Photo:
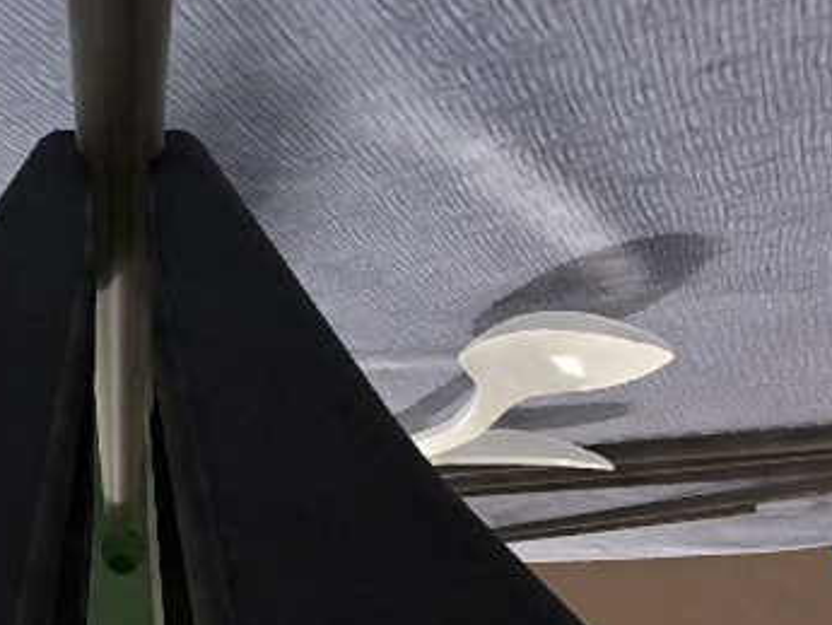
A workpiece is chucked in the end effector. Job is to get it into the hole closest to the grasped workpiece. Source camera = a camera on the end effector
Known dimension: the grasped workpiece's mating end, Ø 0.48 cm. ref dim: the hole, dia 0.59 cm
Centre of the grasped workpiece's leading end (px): (121, 514)
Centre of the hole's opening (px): (122, 550)
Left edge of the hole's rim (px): (101, 550)
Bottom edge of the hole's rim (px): (122, 573)

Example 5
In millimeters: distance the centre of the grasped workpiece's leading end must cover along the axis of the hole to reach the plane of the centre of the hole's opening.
Hard to tell from nearly end-on: probably 0 to 12 mm. A side view would settle it.
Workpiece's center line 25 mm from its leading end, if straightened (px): (124, 482)
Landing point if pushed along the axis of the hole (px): (120, 517)

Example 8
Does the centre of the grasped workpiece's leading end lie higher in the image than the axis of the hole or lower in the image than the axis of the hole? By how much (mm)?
4 mm higher

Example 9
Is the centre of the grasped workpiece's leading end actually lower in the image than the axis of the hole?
No

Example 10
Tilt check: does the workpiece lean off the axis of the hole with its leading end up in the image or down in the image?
Down

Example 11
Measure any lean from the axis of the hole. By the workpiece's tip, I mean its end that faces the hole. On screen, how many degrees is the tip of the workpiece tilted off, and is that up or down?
6°, down

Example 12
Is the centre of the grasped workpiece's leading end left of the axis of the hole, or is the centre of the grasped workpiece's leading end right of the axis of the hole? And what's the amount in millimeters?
0 mm
